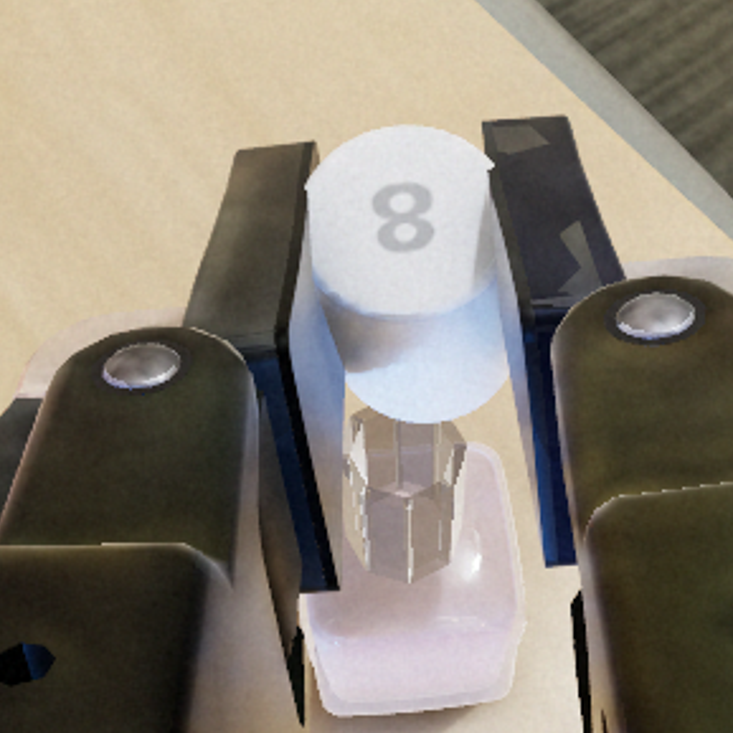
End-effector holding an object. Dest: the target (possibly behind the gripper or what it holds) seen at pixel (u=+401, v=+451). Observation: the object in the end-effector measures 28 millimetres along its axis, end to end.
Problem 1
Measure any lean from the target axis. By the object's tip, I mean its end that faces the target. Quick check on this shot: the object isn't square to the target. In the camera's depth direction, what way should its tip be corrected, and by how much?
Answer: Toward the camera, 9°

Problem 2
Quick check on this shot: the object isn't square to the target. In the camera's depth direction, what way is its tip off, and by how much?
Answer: Away from the camera, 9°

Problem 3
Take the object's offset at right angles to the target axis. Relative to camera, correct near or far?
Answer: Near

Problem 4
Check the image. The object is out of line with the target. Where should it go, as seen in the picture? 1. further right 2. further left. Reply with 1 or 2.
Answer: 2

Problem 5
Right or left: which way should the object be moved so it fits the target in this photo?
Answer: left

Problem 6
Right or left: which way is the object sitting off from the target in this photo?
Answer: right

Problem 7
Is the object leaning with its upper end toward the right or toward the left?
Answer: Its upper end is leaning toward the left.

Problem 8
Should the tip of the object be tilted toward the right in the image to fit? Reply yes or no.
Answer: no

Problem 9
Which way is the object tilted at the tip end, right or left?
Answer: Right
